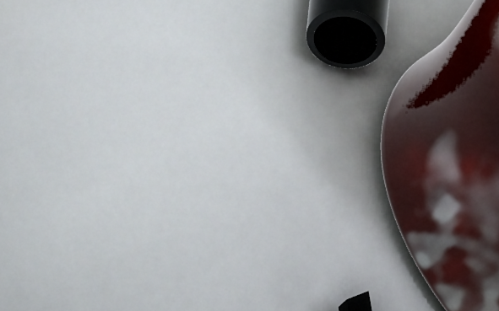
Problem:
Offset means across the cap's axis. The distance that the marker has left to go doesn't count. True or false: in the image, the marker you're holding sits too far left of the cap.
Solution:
False
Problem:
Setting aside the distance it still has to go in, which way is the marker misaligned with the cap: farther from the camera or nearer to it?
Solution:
Farther
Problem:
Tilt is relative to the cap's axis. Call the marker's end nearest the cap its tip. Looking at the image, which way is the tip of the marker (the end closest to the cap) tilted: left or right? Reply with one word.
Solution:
left
